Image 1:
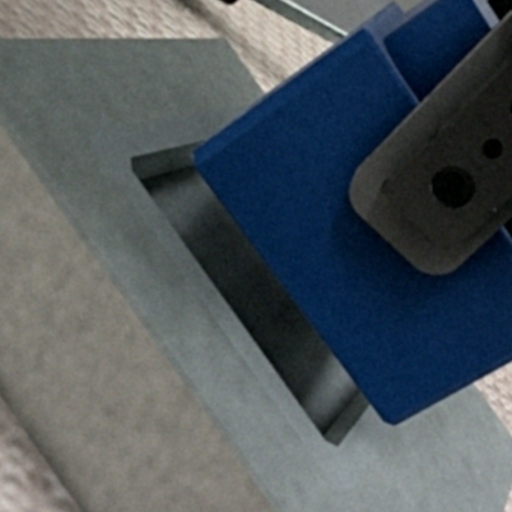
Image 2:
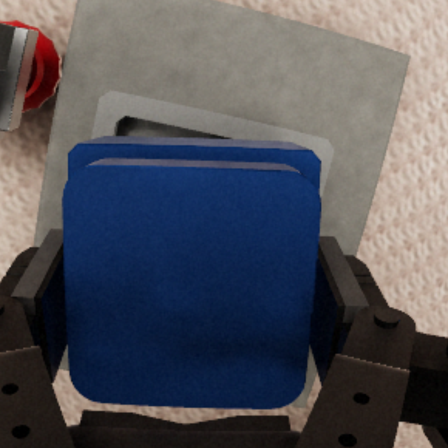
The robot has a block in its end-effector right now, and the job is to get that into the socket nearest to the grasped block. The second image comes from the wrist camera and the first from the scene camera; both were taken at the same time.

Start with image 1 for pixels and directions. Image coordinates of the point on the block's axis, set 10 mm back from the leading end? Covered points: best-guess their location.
(357, 220)
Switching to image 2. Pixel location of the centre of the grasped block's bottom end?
(194, 239)
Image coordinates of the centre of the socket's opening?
(194, 233)
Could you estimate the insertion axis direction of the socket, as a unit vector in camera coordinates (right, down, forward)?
[-0.07, -0.27, 0.96]
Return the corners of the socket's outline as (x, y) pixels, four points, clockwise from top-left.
(117, 114), (312, 157), (262, 337), (83, 305)
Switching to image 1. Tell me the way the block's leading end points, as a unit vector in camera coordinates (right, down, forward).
[-0.80, 0.51, 0.32]
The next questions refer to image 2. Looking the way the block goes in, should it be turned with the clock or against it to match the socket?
With it
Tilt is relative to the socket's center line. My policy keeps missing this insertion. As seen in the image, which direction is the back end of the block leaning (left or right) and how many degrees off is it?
Left, 3.2 degrees
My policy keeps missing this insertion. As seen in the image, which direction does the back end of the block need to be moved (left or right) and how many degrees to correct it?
Right, 3.2 degrees
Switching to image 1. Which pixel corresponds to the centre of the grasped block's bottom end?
(317, 246)
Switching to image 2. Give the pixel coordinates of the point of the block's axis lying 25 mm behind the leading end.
(191, 261)
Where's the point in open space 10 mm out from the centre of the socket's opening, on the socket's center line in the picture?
(195, 243)
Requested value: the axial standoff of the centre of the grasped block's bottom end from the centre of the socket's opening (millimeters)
7.3
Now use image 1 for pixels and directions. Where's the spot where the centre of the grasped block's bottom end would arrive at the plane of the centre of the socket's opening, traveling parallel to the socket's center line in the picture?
(291, 266)
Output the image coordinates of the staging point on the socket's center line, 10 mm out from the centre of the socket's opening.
(326, 239)
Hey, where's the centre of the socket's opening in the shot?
(290, 265)
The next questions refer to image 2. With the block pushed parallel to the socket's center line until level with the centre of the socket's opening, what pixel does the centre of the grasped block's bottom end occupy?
(192, 232)
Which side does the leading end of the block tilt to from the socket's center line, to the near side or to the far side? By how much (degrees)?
4.8° to the far side
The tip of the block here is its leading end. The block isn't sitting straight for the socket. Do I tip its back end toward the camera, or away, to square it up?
Away
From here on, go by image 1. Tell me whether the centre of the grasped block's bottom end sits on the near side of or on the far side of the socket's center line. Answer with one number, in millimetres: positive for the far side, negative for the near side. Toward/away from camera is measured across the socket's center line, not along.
0.5
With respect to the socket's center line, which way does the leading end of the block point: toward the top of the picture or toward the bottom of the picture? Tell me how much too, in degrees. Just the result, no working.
3.4° up
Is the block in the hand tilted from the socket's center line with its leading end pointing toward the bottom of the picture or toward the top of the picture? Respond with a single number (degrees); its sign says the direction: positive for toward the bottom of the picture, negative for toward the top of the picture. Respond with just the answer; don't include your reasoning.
-3.4
